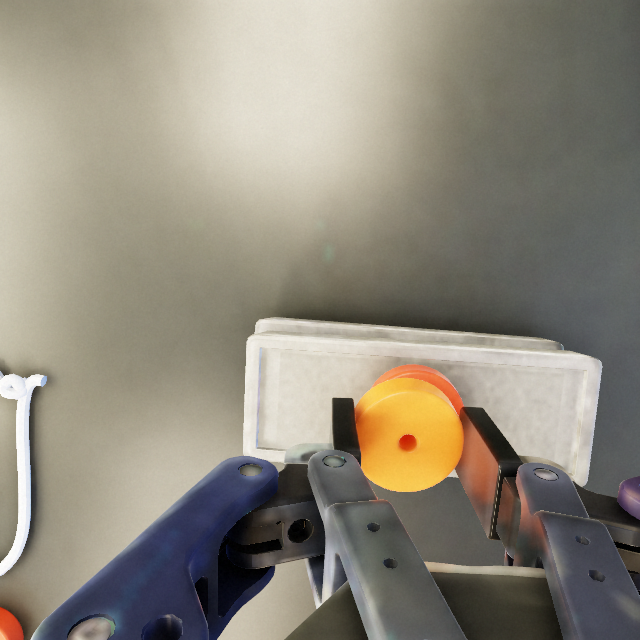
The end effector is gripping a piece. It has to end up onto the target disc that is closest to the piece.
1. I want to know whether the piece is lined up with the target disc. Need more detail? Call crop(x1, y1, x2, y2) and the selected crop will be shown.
crop(270, 310, 520, 560)
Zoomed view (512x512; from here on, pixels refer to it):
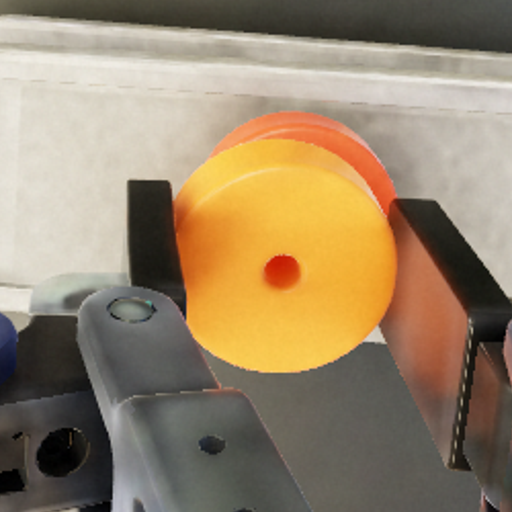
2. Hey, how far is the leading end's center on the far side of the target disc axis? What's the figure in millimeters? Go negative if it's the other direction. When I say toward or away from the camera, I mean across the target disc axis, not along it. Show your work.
Leading end at [272, 238], target disc at [297, 225]
Gap along the axis ≈ 11.0 mm
Pushed straight on, it lands at [268, 216]
Its miss has a component of 14.6 px towards the camera
Scale that way ≈ 5.84 px/mm
Offset = 14.6 / 5.84 = 2.5 mm
Final answer: -2.5
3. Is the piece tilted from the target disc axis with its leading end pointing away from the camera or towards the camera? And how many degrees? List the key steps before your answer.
If it were straight, the piece would be seen about 19° from end-on
It's seen about 27° from end-on
Its back end leans 27 - 19 = 8° away from the camera, so its leading end points towards the camera
Final answer: towards, 8°
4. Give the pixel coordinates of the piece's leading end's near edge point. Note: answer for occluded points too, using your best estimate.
[249, 139]
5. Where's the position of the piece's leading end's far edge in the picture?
[294, 332]
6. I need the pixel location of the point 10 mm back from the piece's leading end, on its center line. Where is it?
[281, 268]
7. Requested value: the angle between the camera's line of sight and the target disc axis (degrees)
19°
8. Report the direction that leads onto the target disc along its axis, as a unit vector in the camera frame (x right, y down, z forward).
[0.09, -0.13, 0.99]
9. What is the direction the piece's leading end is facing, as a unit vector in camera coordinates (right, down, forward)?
[0.01, -0.26, 0.97]
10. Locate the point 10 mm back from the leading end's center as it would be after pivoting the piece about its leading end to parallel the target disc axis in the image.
[276, 260]
